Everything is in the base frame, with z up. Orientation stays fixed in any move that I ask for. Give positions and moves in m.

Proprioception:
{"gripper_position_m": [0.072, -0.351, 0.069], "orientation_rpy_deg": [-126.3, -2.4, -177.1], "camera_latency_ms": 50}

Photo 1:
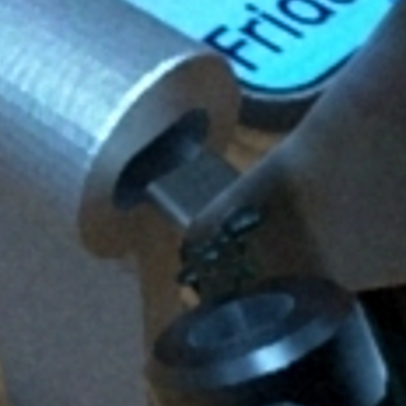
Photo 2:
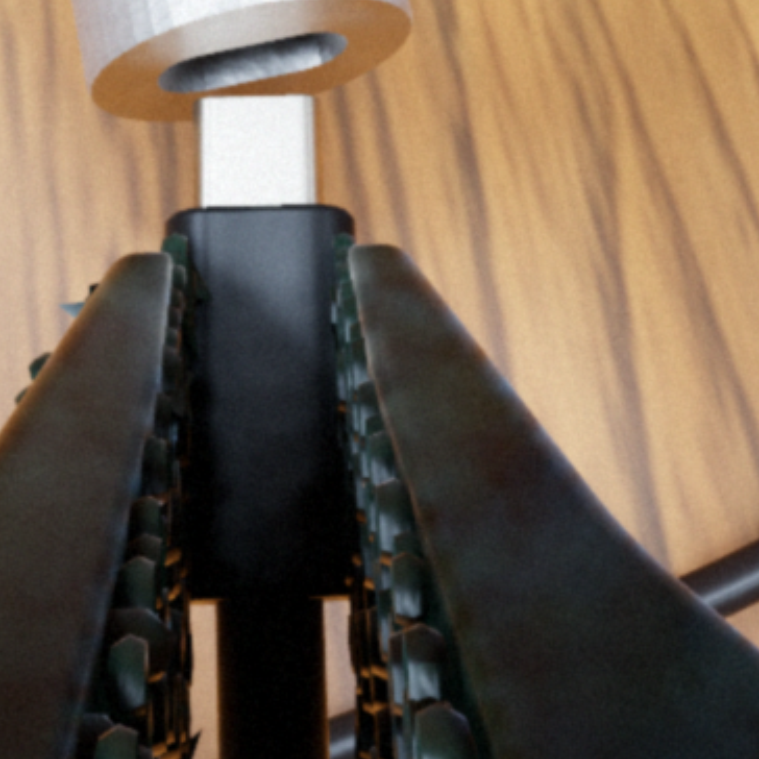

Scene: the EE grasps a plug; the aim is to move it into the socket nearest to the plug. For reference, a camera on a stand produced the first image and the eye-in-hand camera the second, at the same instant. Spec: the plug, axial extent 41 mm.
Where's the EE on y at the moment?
-0.351 m
